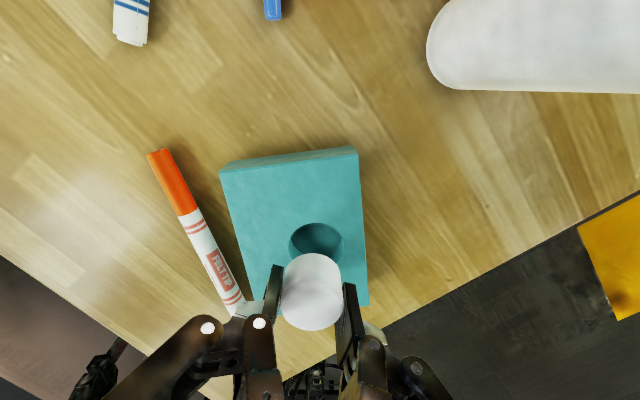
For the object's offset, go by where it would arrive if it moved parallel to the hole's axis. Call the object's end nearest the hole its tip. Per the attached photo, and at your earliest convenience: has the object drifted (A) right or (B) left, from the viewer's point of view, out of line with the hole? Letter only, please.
B
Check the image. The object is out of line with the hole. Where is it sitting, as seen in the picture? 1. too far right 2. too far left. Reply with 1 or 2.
2
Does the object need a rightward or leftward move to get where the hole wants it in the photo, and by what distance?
Rightward, 2 mm
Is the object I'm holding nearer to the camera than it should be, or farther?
It's farther than it should be.
